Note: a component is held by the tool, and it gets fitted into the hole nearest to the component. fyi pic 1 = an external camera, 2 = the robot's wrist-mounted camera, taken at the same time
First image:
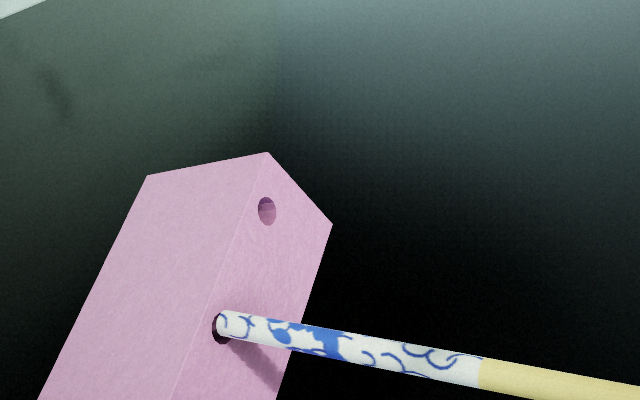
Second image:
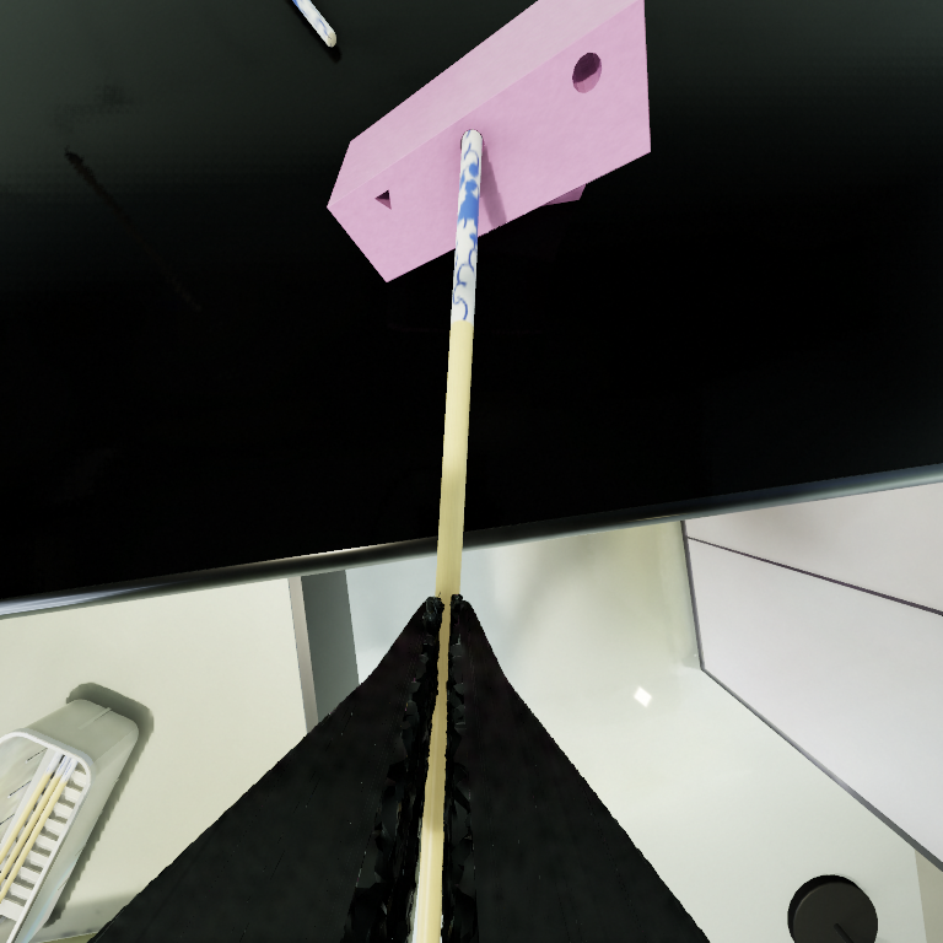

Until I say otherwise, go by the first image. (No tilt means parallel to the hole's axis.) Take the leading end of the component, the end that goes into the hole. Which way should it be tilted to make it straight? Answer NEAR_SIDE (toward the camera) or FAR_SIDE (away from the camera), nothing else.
FAR_SIDE
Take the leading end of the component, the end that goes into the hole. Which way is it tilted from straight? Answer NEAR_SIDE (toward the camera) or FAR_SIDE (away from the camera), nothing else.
NEAR_SIDE
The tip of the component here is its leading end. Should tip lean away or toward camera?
away
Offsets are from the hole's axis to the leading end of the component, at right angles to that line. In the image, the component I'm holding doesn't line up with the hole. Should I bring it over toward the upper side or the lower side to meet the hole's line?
lower
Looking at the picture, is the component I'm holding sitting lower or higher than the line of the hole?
higher
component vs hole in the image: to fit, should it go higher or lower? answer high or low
low
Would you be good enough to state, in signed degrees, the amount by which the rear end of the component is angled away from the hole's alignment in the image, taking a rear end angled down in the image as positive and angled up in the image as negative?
+11°
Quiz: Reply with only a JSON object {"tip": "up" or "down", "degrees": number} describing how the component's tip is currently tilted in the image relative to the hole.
{"tip": "up", "degrees": 11}
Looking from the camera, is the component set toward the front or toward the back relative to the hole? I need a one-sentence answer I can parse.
It is set toward the front.
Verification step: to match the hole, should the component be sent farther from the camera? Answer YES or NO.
YES
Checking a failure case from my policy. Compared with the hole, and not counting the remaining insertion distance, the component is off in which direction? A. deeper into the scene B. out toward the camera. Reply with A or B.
B
